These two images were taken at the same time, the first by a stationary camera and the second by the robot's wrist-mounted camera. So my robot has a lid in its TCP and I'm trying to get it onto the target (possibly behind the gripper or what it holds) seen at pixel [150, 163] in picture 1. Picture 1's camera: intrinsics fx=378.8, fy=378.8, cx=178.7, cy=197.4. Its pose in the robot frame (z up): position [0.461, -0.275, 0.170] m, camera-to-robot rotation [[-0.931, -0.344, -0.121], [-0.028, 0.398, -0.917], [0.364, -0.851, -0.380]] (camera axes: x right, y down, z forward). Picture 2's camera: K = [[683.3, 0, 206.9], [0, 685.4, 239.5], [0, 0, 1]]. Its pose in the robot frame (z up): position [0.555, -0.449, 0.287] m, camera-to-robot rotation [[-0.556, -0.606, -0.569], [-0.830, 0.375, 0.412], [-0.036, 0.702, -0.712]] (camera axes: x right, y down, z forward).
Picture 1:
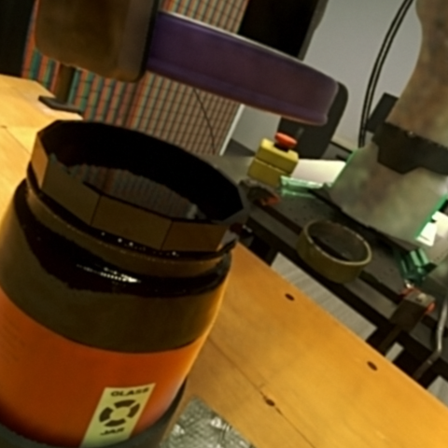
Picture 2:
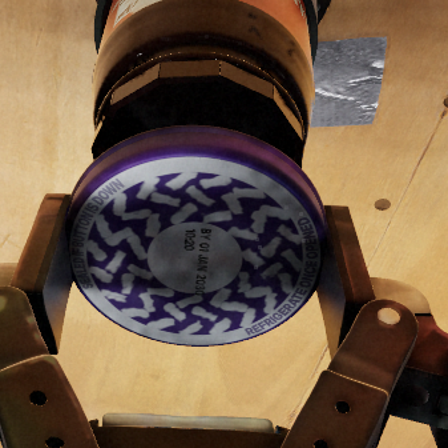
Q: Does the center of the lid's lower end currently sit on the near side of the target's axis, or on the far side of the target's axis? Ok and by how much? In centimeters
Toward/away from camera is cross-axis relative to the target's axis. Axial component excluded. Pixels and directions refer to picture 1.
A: 0.05 cm to the near side
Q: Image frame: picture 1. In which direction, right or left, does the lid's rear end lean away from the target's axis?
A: Left
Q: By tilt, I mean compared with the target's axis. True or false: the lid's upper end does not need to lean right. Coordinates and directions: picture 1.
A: false
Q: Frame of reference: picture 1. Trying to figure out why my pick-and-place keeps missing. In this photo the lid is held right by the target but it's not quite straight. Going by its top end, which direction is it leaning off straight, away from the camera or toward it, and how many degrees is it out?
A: Away from the camera, 2.5°
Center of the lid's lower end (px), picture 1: (193, 77)
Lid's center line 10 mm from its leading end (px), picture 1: (207, 36)
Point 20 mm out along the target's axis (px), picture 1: (176, 94)
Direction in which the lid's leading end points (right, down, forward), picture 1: [-0.31, 0.89, 0.34]
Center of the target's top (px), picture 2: (197, 167)
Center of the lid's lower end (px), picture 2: (196, 236)
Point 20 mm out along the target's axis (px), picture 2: (193, 215)
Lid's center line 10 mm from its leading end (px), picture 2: (194, 262)
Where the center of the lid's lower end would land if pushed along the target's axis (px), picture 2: (200, 174)
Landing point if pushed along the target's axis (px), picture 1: (158, 167)
